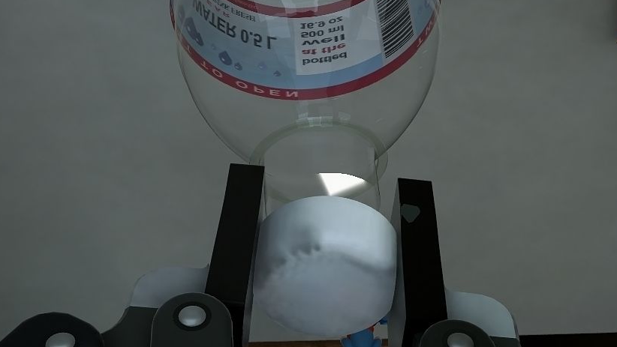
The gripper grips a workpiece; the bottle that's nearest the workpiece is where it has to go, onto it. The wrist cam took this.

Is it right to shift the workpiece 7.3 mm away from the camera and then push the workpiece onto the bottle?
No. That move goes the wrong way. Swing the workpiece's rear end 6° right and 12° away from the camera, pivoting on its leading end. Move the workpiece 7.3 mm toward the camera. Then slide it straight on.
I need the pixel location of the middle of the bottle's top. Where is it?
(323, 208)
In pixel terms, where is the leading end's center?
(326, 247)
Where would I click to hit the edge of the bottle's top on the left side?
(264, 214)
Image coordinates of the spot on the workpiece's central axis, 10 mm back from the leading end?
(325, 286)
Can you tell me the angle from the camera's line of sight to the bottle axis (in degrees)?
55
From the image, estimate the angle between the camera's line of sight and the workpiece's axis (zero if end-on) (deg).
47
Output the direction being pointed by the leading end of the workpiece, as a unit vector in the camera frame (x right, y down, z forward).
[0.01, -0.60, 0.80]
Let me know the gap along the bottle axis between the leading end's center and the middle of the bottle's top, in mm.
4.3
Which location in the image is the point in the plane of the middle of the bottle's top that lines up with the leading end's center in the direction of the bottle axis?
(324, 228)
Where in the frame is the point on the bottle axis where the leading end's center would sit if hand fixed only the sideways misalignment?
(325, 226)
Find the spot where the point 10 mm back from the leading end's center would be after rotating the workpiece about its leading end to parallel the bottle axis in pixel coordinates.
(331, 292)
